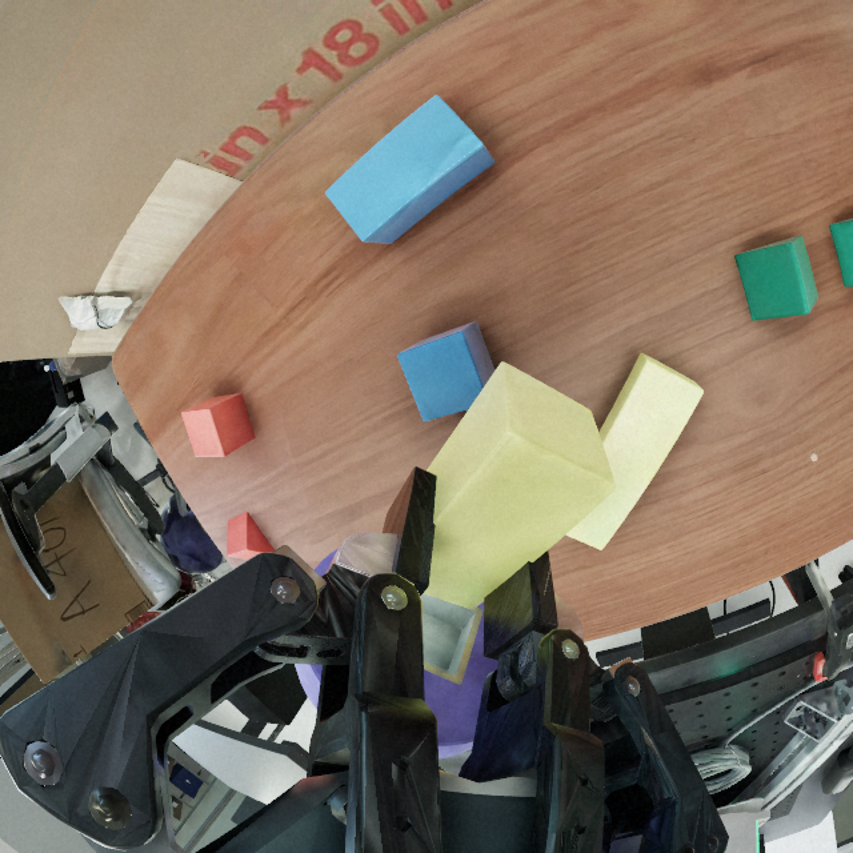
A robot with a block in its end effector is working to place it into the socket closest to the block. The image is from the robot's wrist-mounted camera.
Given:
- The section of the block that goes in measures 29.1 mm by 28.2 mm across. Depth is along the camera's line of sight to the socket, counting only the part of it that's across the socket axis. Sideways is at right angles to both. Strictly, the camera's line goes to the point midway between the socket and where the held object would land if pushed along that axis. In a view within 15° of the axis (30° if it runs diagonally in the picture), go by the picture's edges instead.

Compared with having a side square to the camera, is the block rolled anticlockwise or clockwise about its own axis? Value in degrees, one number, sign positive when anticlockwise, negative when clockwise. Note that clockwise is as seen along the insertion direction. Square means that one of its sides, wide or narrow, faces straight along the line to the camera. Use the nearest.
29
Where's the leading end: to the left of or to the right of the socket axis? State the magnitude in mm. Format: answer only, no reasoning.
9.4 mm left
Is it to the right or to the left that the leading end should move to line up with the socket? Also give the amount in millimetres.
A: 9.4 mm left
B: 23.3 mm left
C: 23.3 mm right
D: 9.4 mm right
D
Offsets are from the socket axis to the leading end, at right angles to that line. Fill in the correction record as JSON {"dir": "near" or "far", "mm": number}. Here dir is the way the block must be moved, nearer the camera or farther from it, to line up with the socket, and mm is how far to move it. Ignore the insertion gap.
{"dir": "near", "mm": 2.6}
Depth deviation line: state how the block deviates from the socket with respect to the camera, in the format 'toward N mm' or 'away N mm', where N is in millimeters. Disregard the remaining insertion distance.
away 2.6 mm
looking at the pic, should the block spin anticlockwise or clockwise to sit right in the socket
clockwise
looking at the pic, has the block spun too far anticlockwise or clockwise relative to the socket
anticlockwise
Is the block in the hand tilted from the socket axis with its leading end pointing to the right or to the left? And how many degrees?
10° left
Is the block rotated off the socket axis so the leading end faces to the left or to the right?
left
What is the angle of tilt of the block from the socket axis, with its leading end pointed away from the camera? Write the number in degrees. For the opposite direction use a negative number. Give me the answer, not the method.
6
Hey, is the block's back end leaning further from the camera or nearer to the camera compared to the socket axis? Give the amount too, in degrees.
6° nearer
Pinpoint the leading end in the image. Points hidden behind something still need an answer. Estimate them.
[435, 557]
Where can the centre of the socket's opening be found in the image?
[428, 624]
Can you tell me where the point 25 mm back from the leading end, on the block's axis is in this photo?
[477, 511]
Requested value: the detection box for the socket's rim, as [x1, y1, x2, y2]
[373, 578, 475, 675]
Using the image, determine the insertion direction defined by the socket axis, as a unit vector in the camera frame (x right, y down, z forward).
[-0.33, 0.82, 0.46]
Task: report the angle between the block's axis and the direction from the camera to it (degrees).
41
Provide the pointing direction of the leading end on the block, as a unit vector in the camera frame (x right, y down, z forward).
[-0.44, 0.69, 0.58]
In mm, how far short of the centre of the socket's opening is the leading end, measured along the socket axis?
27.6 mm
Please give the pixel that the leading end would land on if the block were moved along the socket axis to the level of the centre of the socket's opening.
[408, 606]
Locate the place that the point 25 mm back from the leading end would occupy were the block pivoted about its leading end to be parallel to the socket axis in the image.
[467, 497]
